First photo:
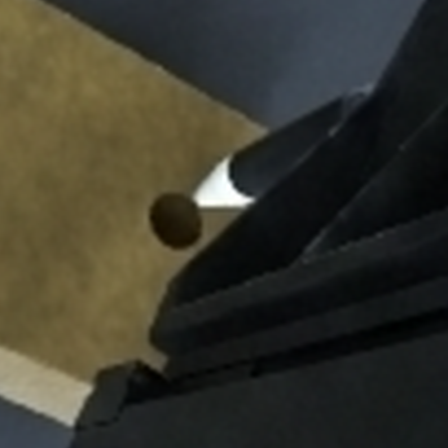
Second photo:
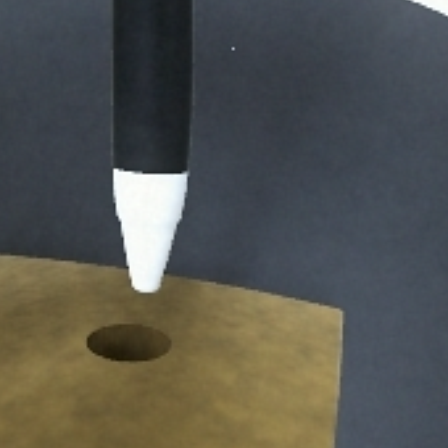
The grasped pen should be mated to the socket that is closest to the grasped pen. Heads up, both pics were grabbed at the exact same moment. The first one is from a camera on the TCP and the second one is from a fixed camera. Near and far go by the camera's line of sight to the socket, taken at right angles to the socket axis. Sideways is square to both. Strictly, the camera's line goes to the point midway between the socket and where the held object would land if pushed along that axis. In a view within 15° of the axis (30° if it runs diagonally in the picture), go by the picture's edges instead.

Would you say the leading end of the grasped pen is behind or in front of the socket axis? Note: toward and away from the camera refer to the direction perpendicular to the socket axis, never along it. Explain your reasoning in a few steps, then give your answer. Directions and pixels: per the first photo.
The first photo: leading end at (202,197), socket at (176,220)
The second photo: leading end at (145,288), socket at (128,341)
Let g be the gap along the axis, d the offset away from the first photo's camera, and s the offset downward in the first photo
s ≈ -1.7 mm
In the first photo it looks 7.2 mm out along the axis: 0.54 g + 0.84 d + 0.01 s = 7.2
In the second photo it looks 8.2 mm out along the axis: 0.9 g + 0.23 d - 0.38 s = 8.2
Solving: g = 7.4 mm, d = 3.8 mm
Answer: Behind
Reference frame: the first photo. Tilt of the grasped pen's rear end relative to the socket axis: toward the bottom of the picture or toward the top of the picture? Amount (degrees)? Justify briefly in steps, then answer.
Leading end at (202,197)
30 mm back along its center line: (283,157)
If it were straight, that would be at (280,155)
The difference has a component of 3.5 px toward the bottom of the picture
At about 5.28 px/mm, that's 3.5 / 5.28 = 0.7 mm
Its rear end leans asin(0.7 / 30) = 1° that way, so its leading end points toward the top of the picture
Answer: 1° down
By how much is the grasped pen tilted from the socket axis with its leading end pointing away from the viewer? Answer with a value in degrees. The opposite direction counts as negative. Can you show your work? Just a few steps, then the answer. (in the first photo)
If it were straight, the grasped pen would be seen about 34° from end-on
It's seen about 35° from end-on
Its rear end leans 35 - 34 = 1° away from the viewer, so its leading end points toward the viewer
Answer: -1
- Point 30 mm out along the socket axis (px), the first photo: (250,181)
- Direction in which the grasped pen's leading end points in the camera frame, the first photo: [-0.58, 0.25, 0.77]
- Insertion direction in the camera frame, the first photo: [-0.57, 0.27, 0.78]
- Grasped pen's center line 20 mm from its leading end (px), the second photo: (150,156)
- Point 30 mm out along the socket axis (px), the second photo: (130,140)
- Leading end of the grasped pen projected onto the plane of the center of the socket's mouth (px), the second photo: (144,332)
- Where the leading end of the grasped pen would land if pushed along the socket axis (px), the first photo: (185,207)
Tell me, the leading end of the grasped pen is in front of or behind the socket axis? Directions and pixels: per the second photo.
Behind
